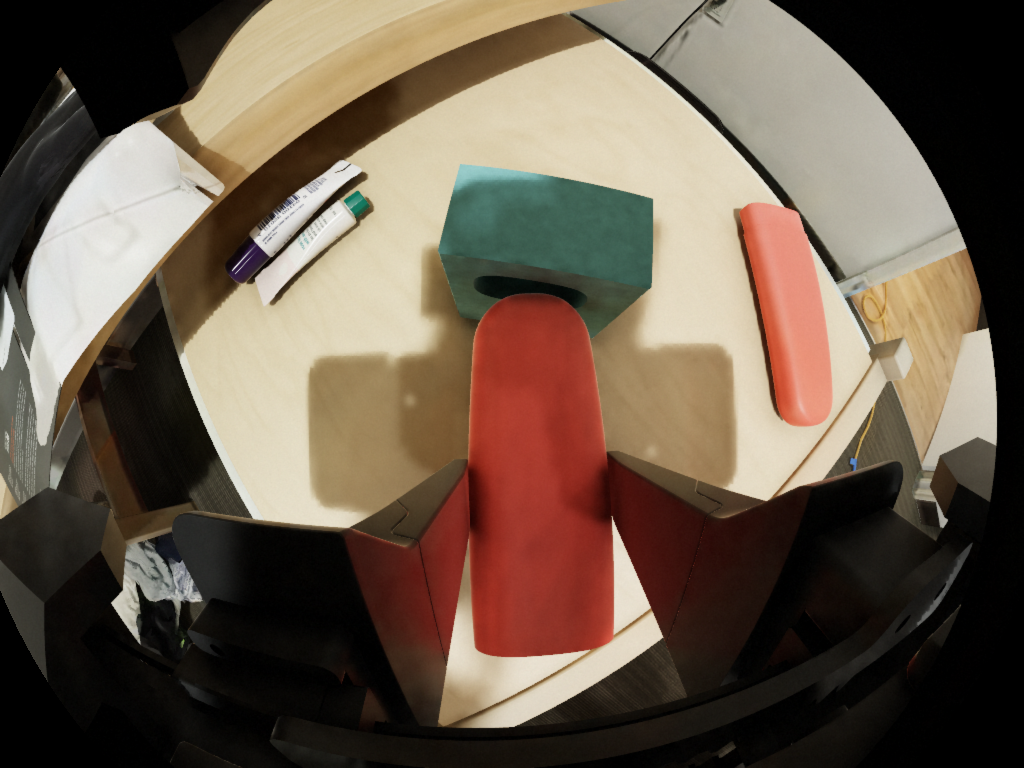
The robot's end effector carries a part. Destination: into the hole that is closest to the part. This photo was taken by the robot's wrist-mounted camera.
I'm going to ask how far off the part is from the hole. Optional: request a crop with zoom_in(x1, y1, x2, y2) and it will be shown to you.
zoom_in(190, 160, 730, 700)
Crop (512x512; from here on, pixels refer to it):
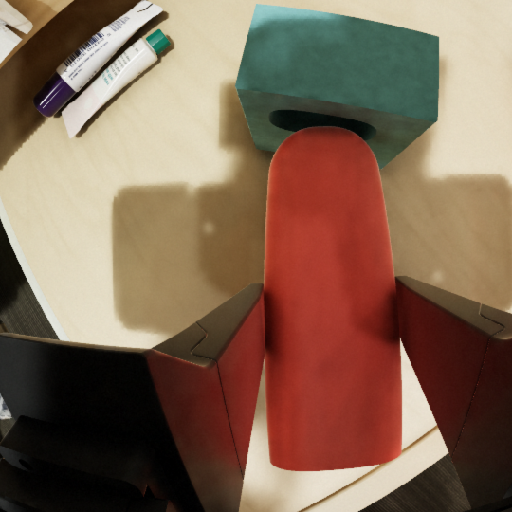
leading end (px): (321, 131)
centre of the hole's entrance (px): (322, 126)
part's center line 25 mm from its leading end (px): (325, 206)
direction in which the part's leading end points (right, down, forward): [-0.04, -0.98, 0.17]
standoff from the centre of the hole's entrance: 2.6 mm
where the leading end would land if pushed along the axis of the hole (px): (322, 123)
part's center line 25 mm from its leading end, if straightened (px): (310, 206)
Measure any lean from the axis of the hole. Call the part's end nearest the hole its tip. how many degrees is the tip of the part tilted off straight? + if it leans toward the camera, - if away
-4°
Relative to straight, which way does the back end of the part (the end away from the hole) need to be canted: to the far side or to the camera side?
Far side
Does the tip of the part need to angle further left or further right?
Further right
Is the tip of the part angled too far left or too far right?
Too far left
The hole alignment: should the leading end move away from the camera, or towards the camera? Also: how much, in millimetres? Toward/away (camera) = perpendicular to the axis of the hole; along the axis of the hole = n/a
2.2 mm away
